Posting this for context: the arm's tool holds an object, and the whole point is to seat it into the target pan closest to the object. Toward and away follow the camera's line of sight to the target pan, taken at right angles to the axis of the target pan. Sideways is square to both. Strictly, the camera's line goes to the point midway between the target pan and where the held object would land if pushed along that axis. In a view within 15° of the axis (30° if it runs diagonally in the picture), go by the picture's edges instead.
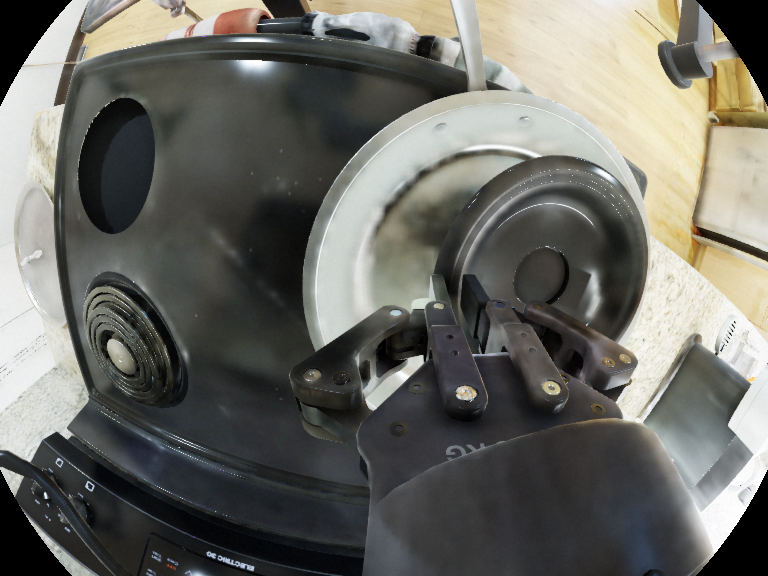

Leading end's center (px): x=539, y=276
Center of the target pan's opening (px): x=515, y=297
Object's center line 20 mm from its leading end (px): x=552, y=286
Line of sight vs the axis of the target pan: 34 degrees
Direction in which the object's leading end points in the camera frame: [-0.02, -0.37, 0.93]
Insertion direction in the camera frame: [-0.01, -0.35, 0.94]
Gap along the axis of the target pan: 1.7 mm
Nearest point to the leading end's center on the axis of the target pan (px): x=515, y=297
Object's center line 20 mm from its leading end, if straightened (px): x=552, y=285
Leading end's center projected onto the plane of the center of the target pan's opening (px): x=538, y=276
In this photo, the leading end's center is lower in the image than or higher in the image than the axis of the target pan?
Higher
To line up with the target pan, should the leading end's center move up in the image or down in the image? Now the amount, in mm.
24.5 mm down
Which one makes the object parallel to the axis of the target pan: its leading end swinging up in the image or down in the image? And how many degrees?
1 degree down
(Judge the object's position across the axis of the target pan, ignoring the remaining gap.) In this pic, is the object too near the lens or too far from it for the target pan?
Too far
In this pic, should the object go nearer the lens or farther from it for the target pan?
Nearer
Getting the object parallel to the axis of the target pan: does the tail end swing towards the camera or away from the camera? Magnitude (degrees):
1 degree towards
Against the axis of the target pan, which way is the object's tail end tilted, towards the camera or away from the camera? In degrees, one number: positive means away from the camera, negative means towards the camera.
1
